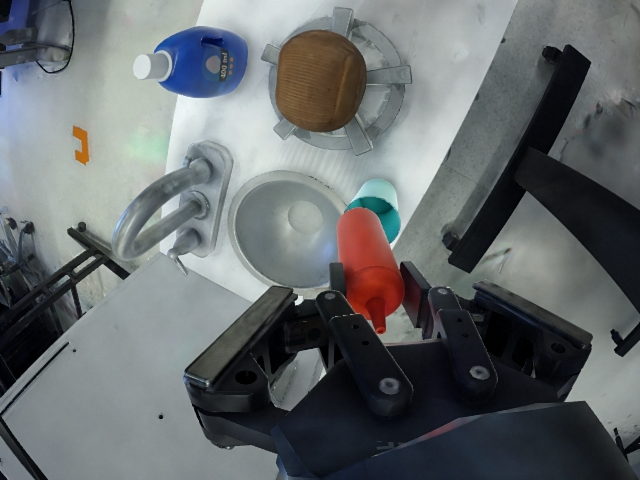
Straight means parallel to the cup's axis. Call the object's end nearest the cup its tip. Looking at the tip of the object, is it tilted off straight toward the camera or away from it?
Away

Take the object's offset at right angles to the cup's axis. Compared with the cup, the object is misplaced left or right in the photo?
Left

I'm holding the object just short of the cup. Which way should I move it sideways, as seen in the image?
Right.

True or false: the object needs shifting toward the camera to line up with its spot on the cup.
False

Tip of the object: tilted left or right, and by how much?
Left by 13°

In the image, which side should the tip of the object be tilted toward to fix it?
Right
